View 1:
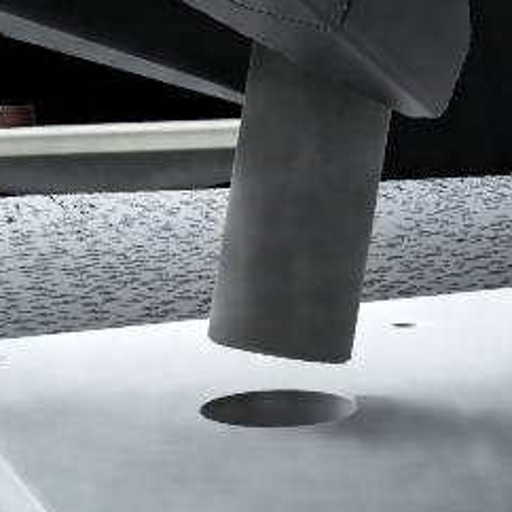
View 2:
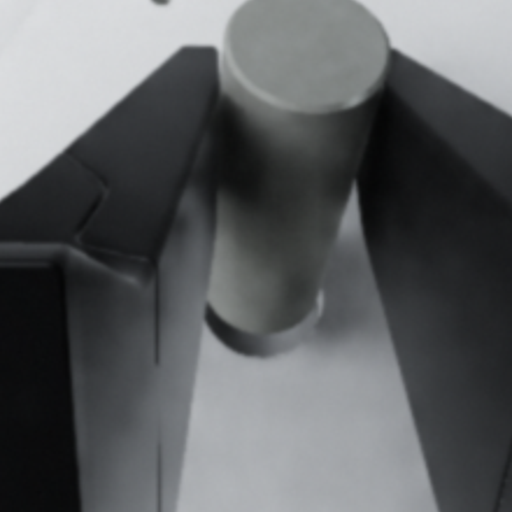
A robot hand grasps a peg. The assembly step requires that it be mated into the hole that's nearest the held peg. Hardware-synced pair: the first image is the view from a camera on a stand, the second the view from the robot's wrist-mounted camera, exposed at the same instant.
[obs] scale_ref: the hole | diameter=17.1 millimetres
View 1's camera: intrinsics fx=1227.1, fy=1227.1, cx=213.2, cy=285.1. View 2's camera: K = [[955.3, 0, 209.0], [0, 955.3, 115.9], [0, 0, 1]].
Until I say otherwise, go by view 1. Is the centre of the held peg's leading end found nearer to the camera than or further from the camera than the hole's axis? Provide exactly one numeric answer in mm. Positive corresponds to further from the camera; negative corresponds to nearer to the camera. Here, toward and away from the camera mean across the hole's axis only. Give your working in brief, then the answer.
View 1: leading end at (278, 351), hole at (278, 406)
View 2: leading end at (260, 280), hole at (261, 295)
Let g be the gap along the axis, d the offset away from view 1's camera, and s the offset to the right in view 1
s ≈ 0.2 mm
In view 1 it looks 6.1 mm out along the axis: 0.97 g + 0.24 d = 6.1
In view 2 it looks -0.2 mm across the axis (right is positive): -0.68 d + 0.74 s = -0.2
Solving: g = 6.2 mm, d = 0.5 mm
So: 0.5
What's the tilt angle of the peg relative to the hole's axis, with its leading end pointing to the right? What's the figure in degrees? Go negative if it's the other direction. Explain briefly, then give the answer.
Leading end at (278, 351)
20 mm back along its center line: (306, 172)
If it were straight, that would be at (272, 169)
The difference has a component of 34.3 px to the right
At about 9.17 px/mm, that's 34.3 / 9.17 = 3.7 mm
Its back end leans asin(3.7 / 20) = 11° that way, so its leading end points to the left
So: -11
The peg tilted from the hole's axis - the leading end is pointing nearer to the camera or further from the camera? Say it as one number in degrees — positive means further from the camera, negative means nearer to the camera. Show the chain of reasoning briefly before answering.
If it were straight, the peg would be seen about 79° from end-on
It's seen about 85° from end-on
Its back end leans 85 - 79 = 6° further from the camera, so its leading end points nearer to the camera
So: -6
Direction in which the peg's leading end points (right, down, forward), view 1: [-0.15, 0.99, 0.04]
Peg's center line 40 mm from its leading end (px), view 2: (296, 103)
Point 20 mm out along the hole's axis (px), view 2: (263, 254)
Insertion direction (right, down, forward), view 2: [0.04, 0.42, 0.90]
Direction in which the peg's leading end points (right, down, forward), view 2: [-0.05, 0.60, 0.80]
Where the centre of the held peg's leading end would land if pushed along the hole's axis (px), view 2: (260, 292)
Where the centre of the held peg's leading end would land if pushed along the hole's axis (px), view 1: (279, 405)
